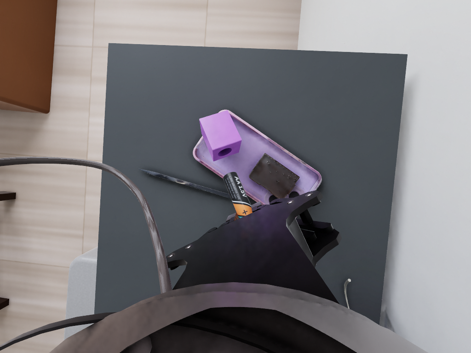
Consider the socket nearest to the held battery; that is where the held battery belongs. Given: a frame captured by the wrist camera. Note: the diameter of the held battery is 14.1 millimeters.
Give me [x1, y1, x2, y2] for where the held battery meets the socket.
[170, 130, 270, 230]
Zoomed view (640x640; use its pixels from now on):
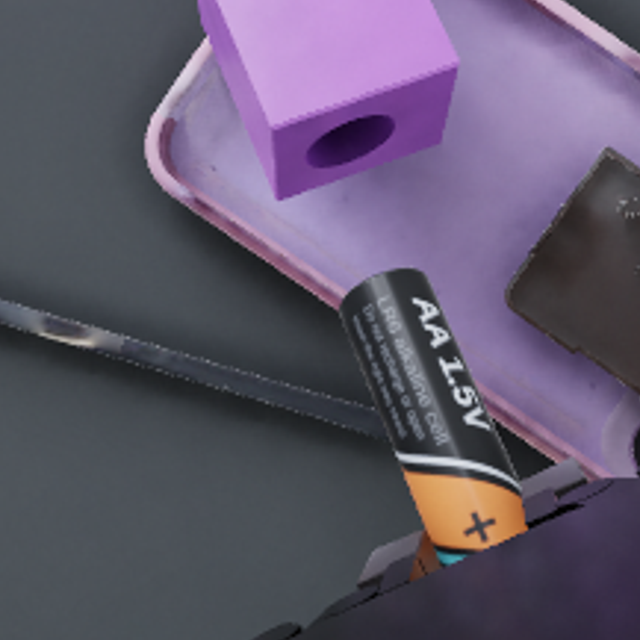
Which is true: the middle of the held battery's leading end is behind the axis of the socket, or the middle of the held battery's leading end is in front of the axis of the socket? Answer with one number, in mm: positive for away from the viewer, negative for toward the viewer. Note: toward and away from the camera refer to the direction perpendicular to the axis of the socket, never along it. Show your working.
Leading end at (381, 291), socket at (350, 142)
Gap along the axis ≈ 25.5 mm
Pushed straight in, it lands at (317, 143)
Its miss has a component of 11.6 px toward the viewer
Scale that way ≈ 2.55 px/mm
Offset = 11.6 / 2.55 = 4.5 mm
So: -4.5
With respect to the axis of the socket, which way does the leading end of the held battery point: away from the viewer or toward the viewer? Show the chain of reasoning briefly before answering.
If it were straight, the held battery would be seen about 74° from end-on
It's seen about 65° from end-on
Its tail end leans 74 - 65 = 9° toward the viewer, so its leading end points away from the viewer
So: Away
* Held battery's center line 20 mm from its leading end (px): (432, 410)
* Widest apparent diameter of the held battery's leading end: 96 px
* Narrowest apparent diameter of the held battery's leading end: 41 px
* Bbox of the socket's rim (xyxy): [305, 115, 395, 167]
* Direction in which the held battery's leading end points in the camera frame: [-0.37, -0.83, 0.42]
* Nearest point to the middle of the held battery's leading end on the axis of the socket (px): (414, 286)
